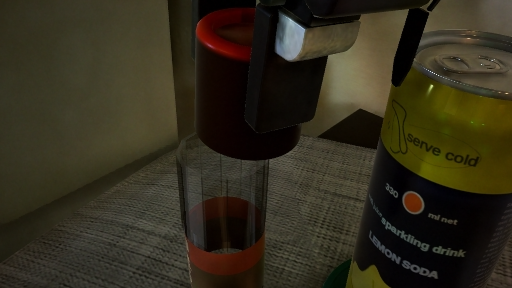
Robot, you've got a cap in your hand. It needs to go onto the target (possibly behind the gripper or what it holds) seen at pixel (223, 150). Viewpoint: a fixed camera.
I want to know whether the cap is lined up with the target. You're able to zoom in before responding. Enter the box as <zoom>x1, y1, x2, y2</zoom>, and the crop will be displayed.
<zoom>120, 20, 380, 280</zoom>
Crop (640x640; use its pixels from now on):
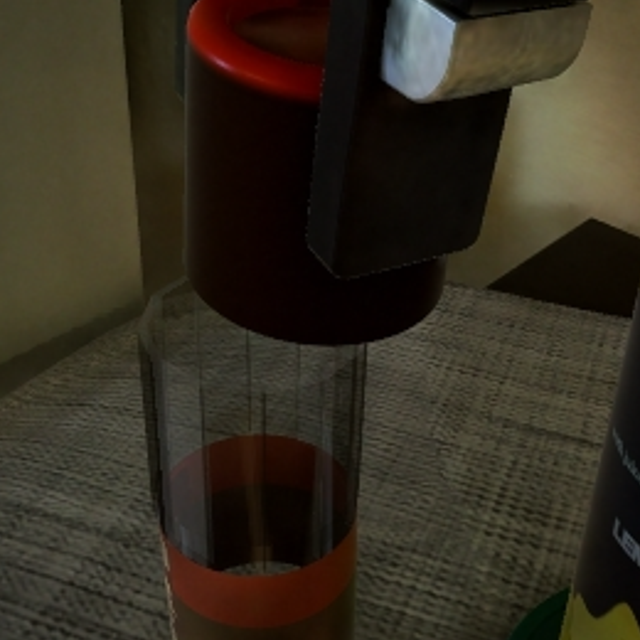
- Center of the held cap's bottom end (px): (315, 264)
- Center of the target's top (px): (255, 321)
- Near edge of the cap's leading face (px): (317, 348)
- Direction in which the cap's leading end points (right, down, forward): [-0.11, 0.79, 0.60]
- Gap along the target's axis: 4 mm
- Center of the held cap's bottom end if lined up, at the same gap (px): (255, 298)
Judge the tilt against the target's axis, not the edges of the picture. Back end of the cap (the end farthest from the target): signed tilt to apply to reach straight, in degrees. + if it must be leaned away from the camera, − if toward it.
3.4°
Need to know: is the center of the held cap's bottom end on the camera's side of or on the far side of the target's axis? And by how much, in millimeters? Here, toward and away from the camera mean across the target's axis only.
Far side, 9 mm
